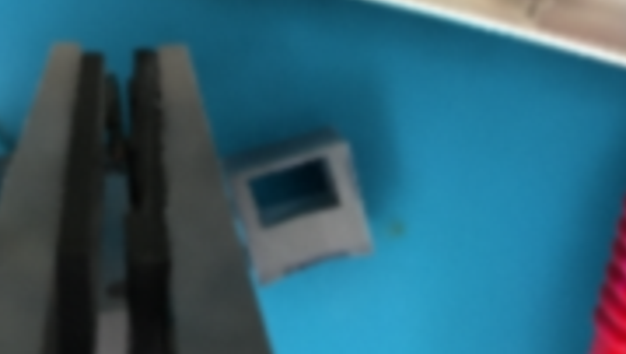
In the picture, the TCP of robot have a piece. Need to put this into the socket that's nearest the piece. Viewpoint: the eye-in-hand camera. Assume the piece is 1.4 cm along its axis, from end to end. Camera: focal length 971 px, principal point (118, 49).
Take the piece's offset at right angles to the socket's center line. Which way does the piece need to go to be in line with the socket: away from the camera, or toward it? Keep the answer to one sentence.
It needs to go toward the camera.
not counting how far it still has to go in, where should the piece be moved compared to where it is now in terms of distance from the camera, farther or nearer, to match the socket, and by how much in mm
nearer, 1.9 mm
